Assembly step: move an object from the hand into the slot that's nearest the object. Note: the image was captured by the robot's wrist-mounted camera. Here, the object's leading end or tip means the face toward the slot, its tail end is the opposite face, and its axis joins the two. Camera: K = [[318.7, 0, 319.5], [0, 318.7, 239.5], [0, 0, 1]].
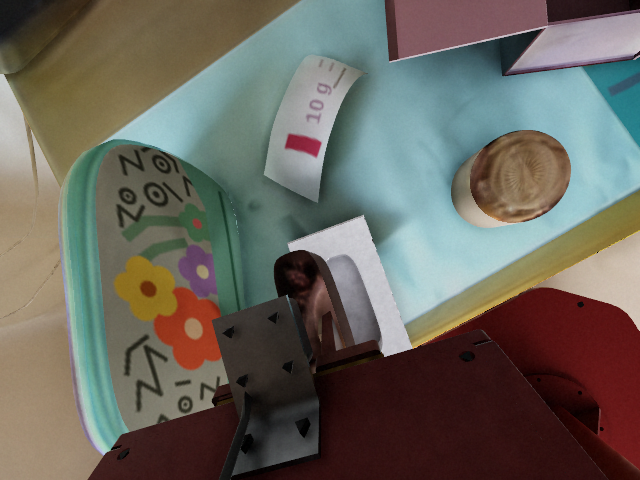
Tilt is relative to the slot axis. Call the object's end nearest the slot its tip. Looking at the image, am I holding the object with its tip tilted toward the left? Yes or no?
No
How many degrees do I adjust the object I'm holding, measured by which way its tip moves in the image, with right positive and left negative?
-4.4°
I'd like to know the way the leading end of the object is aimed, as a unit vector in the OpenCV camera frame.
[0.20, 0.11, 0.97]
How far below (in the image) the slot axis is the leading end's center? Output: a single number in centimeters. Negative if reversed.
-0.2
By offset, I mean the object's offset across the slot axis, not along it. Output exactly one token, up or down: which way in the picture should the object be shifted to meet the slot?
down
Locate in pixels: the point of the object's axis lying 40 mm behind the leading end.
(309, 321)
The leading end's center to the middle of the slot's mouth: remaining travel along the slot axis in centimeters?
Hard to tell when looking along the axis: about 2.6 to 5.2 cm. A look from the side would help.
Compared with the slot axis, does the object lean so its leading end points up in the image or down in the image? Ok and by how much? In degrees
down, 6.2 deg
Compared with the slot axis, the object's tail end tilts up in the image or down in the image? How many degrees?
up, 6.2 deg
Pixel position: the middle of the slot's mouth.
(352, 306)
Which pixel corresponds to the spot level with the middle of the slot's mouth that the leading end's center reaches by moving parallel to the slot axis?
(328, 303)
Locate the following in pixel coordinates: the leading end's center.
(323, 313)
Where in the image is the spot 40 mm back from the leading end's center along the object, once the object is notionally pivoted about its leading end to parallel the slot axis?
(315, 330)
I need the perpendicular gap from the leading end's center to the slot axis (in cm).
1.8 cm
